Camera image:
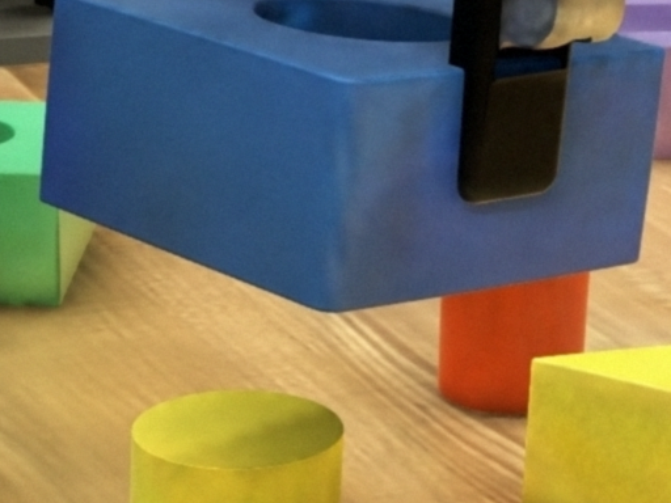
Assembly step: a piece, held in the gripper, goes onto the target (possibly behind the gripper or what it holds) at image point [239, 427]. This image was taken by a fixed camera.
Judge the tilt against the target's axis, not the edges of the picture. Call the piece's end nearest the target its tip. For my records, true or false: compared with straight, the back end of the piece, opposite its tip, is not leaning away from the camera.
False

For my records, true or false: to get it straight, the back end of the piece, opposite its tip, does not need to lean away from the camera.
True

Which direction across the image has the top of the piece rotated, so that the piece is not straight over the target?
Right

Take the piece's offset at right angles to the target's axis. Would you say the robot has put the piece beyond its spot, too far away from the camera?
No

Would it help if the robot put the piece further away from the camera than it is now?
Yes

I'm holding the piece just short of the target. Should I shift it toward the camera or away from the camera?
I should shift it away from the camera.

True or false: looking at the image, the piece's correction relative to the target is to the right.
False

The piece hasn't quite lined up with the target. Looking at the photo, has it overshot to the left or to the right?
It has overshot to the right.
